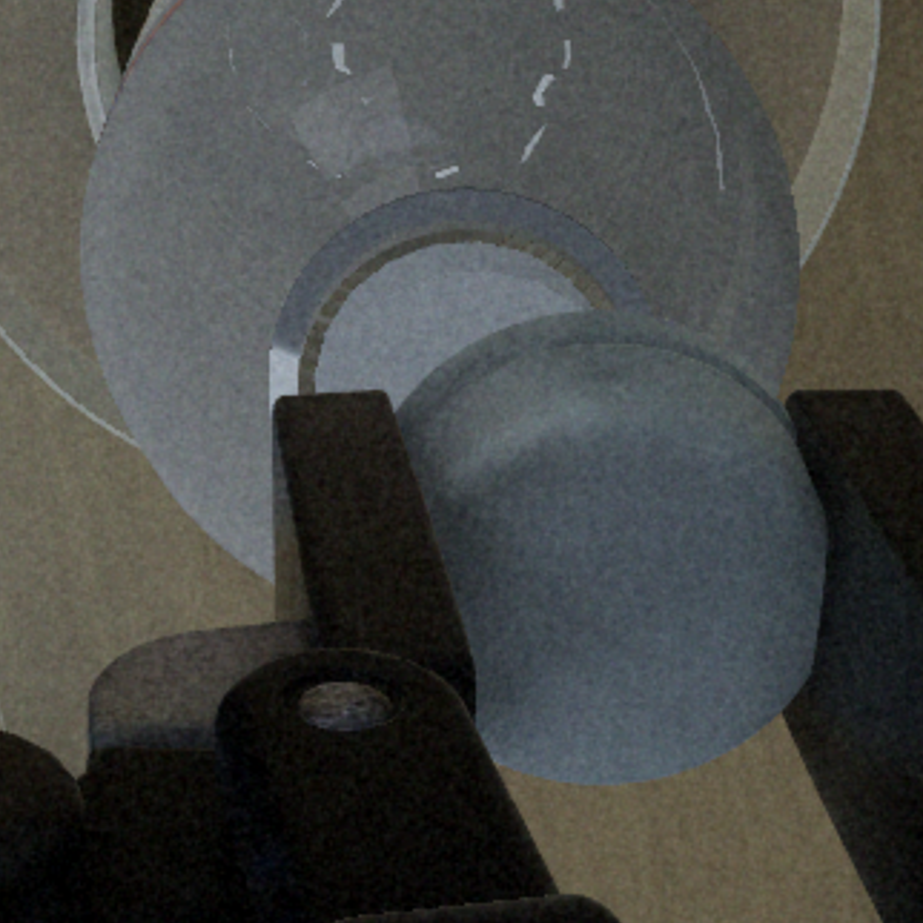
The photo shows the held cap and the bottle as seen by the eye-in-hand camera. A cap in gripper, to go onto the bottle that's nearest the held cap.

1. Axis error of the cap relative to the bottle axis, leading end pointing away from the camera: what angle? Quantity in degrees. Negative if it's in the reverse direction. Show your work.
Leading end at x=583, y=503
10 mm back along its center line: x=611, y=595
If it were straight, that would be at x=601, y=557
The difference has a component of 40.9 px further from the camera
At about 16.15 px/mm, that's 40.9 / 16.15 = 2.5 mm
Its back end leans asin(2.5 / 10) = 14° that way, so its leading end points nearer to the camera
Answer: -14

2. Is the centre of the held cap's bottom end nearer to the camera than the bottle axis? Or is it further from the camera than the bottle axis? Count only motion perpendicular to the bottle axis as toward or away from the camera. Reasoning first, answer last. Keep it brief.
Leading end at x=583, y=503, bottle at x=475, y=427
Gap along the axis ≈ 15.9 mm
Pushed straight on, it lands at x=557, y=429
Its miss has a component of 23.1 px further from the camera
Scale that way ≈ 13.98 px/mm
Offset = 23.1 / 13.98 = 1.7 mm
Answer: further

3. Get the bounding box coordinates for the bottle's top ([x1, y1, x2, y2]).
[317, 271, 634, 579]

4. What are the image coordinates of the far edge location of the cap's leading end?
x=633, y=680

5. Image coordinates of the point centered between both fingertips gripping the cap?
x=583, y=531

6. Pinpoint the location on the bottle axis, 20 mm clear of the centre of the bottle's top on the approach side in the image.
x=498, y=522

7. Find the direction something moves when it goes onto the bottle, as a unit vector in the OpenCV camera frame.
[0.08, -0.12, 0.99]

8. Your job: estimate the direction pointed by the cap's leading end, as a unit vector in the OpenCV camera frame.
[0.00, -0.36, 0.93]

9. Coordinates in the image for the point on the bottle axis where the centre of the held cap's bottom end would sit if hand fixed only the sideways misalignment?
x=493, y=501
